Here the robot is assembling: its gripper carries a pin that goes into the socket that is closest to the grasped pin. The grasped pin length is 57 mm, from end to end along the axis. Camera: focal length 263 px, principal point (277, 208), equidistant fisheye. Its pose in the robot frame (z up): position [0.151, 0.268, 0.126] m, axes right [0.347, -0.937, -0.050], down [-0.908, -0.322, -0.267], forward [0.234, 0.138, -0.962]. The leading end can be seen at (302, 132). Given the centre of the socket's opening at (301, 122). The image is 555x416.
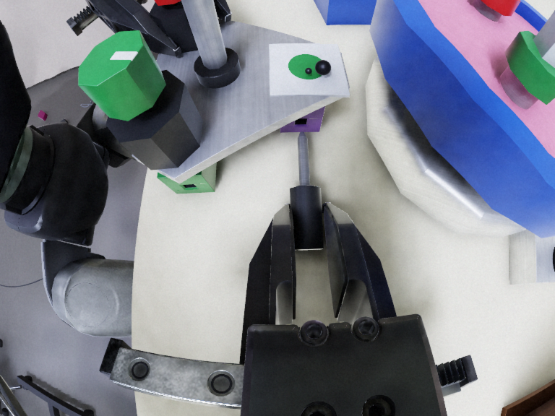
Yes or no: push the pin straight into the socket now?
No. Tilt the pin's tail end 4° to the near side, pivoting on its leading end. Shift the pin 4.0 mm to the far side. Then guide it straight in.
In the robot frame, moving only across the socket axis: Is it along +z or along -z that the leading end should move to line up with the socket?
-z
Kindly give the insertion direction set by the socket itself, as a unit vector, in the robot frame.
[0.93, 0.37, 0.02]
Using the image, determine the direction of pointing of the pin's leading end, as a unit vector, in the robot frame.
[0.93, 0.36, 0.09]
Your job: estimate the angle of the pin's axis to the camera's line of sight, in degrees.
63
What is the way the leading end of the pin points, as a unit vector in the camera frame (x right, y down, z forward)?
[-0.02, -0.98, 0.18]
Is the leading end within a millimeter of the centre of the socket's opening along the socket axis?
No
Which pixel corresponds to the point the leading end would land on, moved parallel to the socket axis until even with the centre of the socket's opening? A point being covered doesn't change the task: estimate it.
(300, 118)
